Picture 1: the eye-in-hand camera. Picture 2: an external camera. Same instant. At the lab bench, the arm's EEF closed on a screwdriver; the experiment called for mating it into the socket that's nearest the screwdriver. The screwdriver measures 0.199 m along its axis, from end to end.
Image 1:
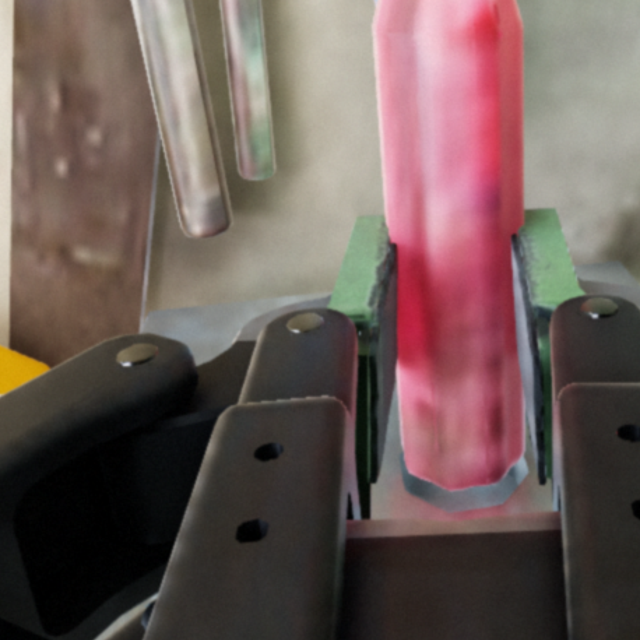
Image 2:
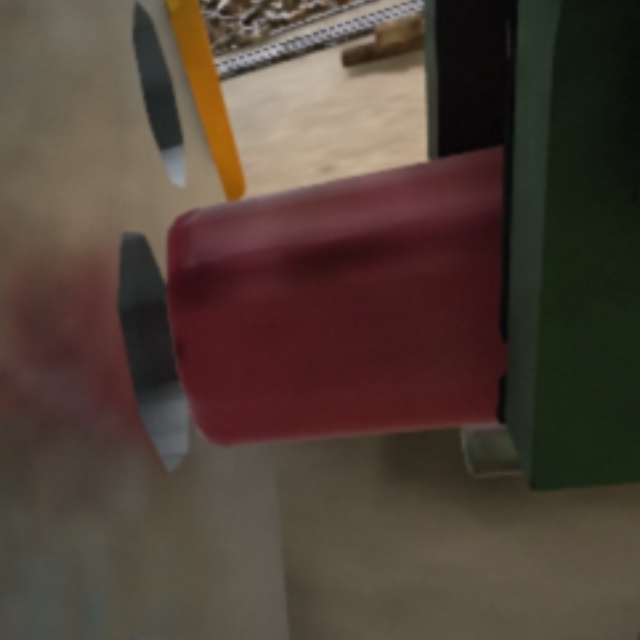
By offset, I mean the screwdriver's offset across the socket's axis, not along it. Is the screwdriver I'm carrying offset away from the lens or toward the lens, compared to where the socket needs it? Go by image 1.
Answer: It's offset toward the lens.
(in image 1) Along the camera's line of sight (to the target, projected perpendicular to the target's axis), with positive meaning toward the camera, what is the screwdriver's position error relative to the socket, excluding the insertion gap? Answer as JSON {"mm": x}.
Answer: {"mm": 1.6}
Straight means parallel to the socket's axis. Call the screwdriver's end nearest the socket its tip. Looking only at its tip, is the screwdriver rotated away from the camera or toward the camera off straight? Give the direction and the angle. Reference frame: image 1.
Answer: Toward the camera, 4°
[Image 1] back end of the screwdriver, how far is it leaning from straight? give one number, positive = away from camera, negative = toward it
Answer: +4°
